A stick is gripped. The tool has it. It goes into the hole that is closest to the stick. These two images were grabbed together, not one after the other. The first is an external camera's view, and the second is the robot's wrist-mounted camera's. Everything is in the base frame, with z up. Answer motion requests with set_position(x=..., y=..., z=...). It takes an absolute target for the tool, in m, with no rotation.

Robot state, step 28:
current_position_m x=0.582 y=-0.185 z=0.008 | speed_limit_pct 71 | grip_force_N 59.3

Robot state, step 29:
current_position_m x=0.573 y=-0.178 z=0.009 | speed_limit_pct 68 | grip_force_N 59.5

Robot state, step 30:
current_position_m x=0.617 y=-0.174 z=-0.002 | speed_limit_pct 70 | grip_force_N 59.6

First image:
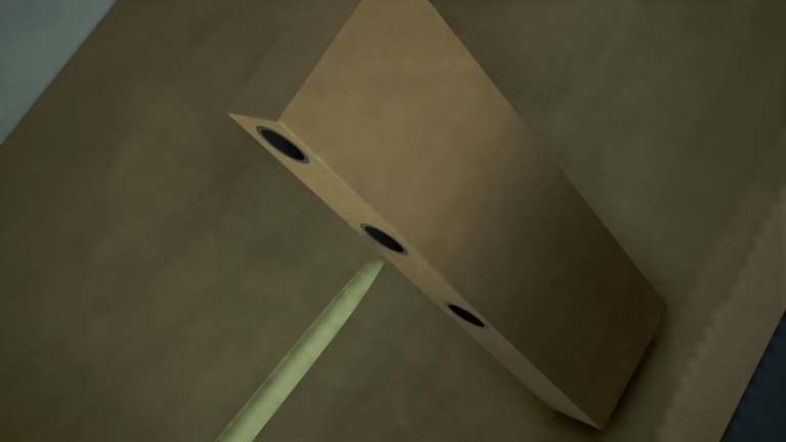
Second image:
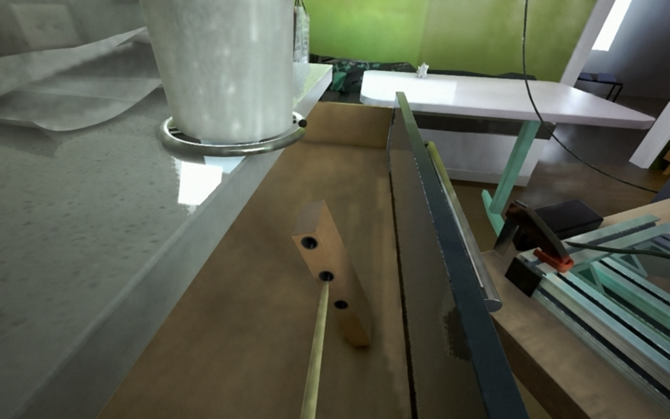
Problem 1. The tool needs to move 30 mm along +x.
set_position(x=0.647, y=-0.174, z=-0.002)
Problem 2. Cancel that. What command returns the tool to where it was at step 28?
set_position(x=0.582, y=-0.185, z=0.008)
